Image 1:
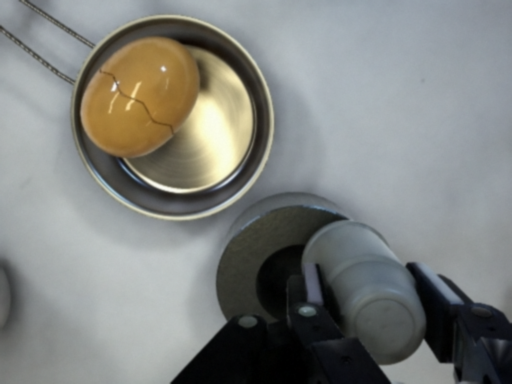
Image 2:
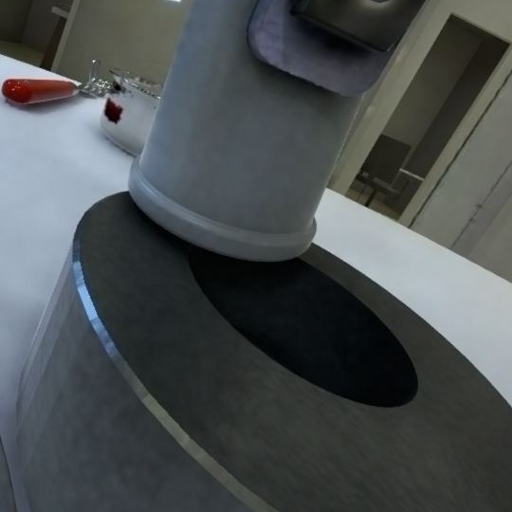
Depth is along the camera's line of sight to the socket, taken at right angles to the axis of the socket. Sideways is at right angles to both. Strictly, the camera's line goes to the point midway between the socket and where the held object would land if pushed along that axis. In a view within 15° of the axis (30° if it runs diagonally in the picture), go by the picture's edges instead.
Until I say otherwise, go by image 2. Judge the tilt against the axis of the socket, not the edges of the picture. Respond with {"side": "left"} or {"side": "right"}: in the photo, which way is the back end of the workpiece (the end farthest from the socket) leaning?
{"side": "left"}
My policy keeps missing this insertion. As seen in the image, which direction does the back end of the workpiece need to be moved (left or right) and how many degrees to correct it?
Right, 4.7 degrees
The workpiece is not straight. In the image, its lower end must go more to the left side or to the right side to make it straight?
left
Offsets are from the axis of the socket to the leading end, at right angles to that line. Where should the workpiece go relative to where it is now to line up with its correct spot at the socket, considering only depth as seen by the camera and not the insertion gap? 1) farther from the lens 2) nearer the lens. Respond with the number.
2
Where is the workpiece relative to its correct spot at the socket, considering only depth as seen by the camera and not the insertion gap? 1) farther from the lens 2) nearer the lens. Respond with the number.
1
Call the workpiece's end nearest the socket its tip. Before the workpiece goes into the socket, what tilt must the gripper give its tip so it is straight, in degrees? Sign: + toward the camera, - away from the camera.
+7.4°
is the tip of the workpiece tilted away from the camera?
yes
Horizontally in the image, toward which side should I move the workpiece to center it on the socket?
The right.
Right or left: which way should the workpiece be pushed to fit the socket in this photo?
It should be pushed to the right.
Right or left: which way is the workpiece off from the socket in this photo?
It's off to the left.
